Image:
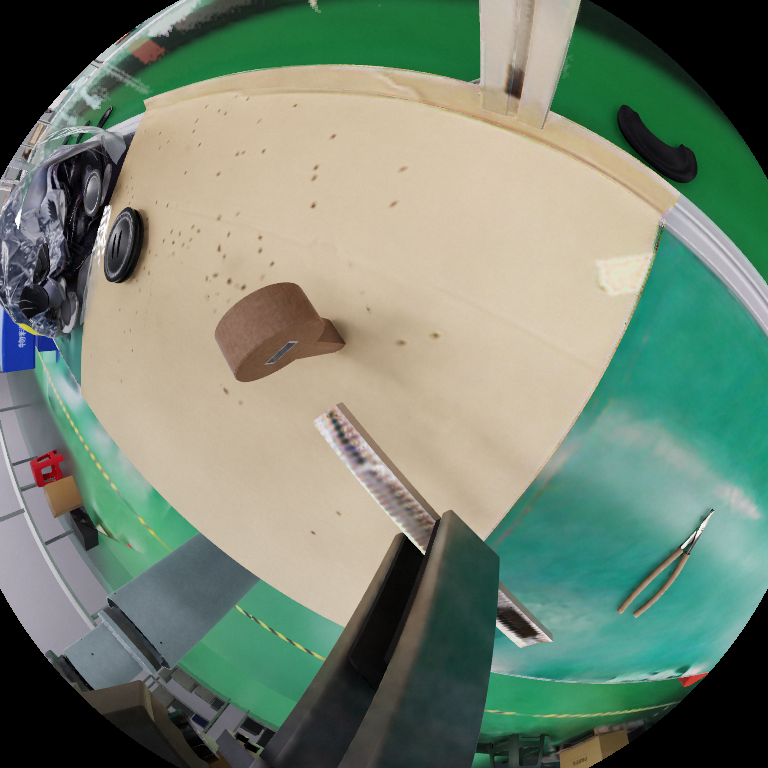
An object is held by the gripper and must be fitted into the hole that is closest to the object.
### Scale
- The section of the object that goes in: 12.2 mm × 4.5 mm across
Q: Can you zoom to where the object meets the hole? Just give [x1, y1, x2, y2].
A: [160, 270, 480, 590]
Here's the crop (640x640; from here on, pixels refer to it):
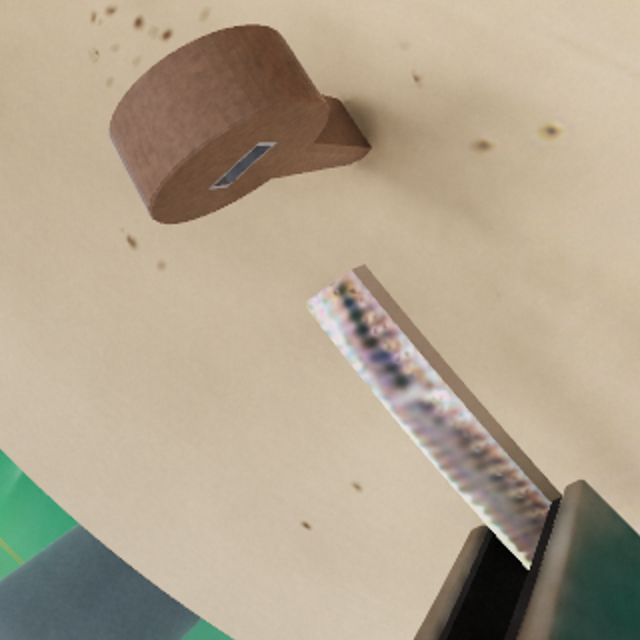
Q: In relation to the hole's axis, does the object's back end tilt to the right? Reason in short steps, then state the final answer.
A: Leading end at (330, 280)
50 mm back along its center line: (515, 503)
If it were straight, that would be at (494, 510)
The difference has a component of 20.2 px to the right
At about 5.68 px/mm, that's 20.2 / 5.68 = 3.6 mm
Its back end leans asin(3.6 / 50) = 4° that way, so its leading end points to the left
So: Yes
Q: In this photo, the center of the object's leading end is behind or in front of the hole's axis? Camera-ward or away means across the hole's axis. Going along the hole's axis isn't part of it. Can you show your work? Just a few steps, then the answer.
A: Leading end at (330, 280), hole at (242, 166)
Gap along the axis ≈ 30.4 mm
Pushed straight in, it lands at (239, 136)
Its miss has a component of 26.3 px toward the viewer
Scale that way ≈ 1.7 px/mm
Offset = 26.3 / 1.7 = 15.5 mm
So: In front
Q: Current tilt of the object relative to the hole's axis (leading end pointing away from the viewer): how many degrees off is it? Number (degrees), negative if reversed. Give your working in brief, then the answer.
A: Leading end at (330, 280)
50 mm back along its center line: (515, 503)
If it were straight, that would be at (494, 510)
The difference has a component of 8.1 px toward the viewer
At about 2.17 px/mm, that's 8.1 / 2.17 = 3.7 mm
Its back end leans asin(3.7 / 50) = 4° that way, so its leading end points away from the viewer
So: 4
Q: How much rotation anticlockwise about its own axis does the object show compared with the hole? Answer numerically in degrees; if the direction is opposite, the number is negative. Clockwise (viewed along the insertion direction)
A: 6
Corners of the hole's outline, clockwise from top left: (212, 186), (256, 145), (272, 145), (229, 184)
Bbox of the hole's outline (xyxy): [212, 145, 272, 186]
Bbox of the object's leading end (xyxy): [304, 258, 356, 302]
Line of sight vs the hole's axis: 72°
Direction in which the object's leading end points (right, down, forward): [-0.63, -0.77, 0.09]
